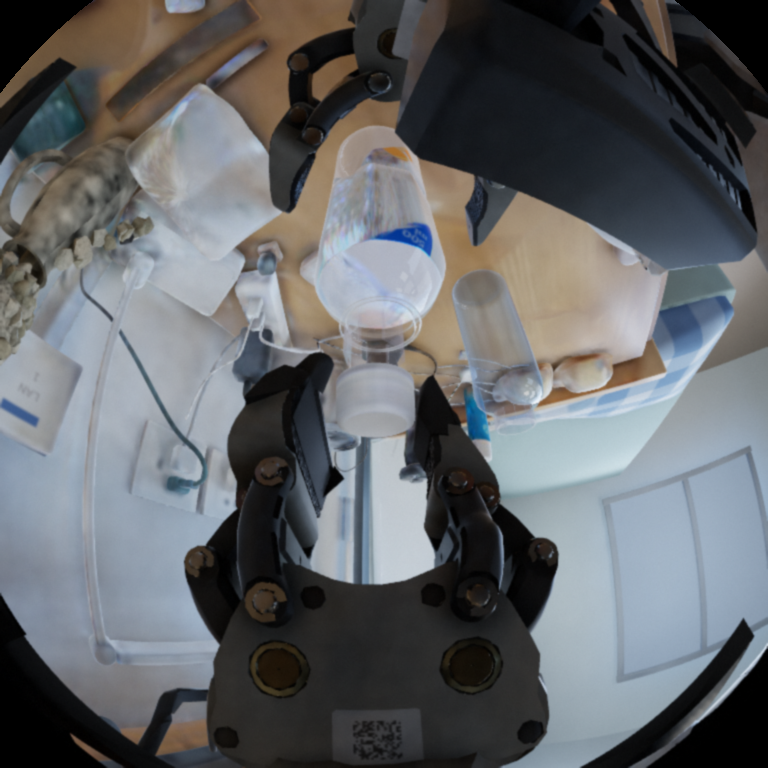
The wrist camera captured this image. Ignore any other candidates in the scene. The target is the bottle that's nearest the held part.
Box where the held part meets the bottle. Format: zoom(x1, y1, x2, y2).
zoom(320, 300, 450, 430)
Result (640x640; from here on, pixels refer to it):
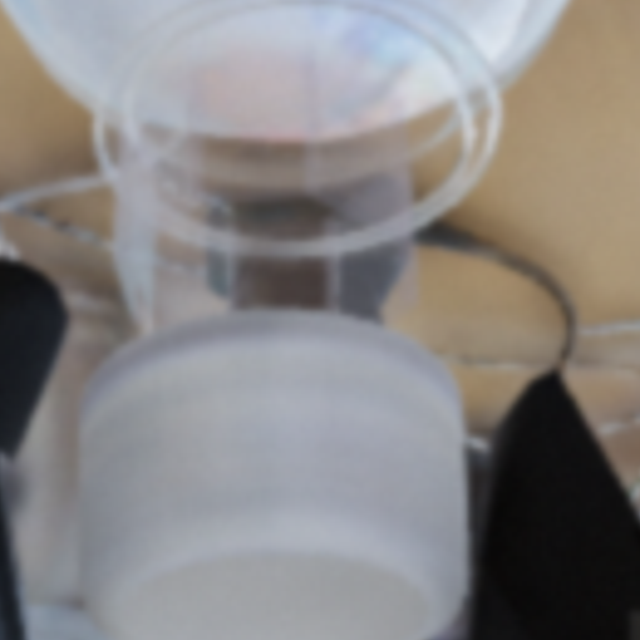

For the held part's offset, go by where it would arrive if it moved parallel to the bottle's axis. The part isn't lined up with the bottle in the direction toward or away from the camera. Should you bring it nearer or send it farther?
Nearer

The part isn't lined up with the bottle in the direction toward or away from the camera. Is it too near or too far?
Too far

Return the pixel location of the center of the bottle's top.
(268, 280)

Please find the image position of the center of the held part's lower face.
(271, 410)

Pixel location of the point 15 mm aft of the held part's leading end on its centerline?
(273, 586)

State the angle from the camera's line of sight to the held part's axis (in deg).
61 degrees

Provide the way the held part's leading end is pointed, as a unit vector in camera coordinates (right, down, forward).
[-0.03, -0.87, 0.49]

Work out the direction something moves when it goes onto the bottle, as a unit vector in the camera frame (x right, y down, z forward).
[-0.02, -0.86, 0.51]

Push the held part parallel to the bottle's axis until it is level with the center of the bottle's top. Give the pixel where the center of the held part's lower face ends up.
(270, 332)

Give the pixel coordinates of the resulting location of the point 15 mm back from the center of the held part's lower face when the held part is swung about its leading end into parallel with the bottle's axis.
(273, 584)
